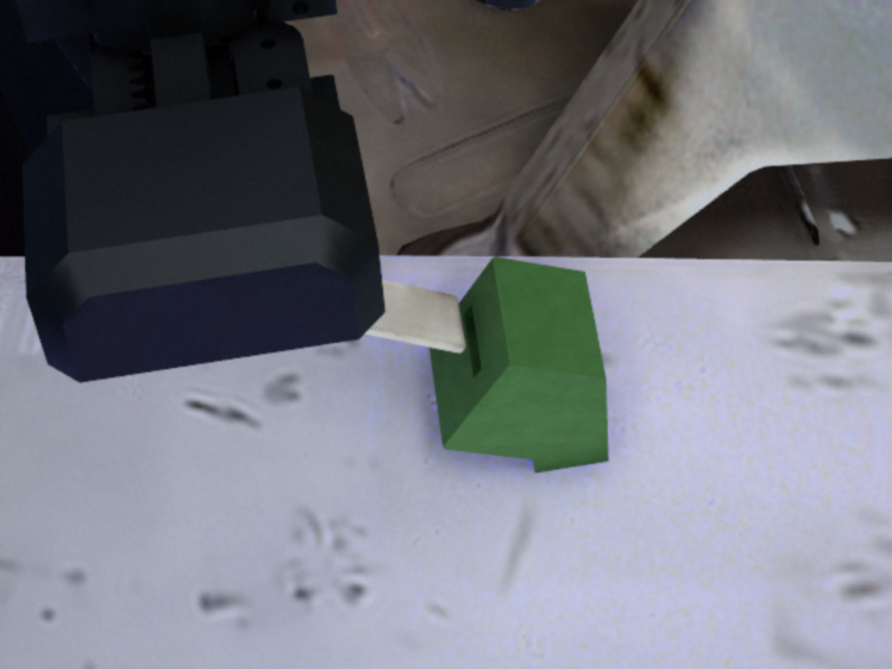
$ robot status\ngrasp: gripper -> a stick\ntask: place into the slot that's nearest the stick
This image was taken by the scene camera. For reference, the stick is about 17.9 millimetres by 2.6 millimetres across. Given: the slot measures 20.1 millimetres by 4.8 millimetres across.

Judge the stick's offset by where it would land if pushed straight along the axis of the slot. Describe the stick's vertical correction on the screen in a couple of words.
Move it down
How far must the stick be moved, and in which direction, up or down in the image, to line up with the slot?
3.8 mm down
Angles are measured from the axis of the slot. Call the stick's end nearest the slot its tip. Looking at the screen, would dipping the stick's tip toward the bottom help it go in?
No
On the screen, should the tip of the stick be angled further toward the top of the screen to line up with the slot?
Yes
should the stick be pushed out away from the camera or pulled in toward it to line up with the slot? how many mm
pushed out away from the camera, 3.6 mm
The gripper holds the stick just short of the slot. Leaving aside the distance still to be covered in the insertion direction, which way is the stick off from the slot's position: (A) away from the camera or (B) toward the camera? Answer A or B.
B
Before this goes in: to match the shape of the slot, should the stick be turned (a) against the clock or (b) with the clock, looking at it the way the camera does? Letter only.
b
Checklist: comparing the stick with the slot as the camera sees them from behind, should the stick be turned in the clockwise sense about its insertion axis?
Yes
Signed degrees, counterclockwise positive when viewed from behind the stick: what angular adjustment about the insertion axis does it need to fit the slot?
-5
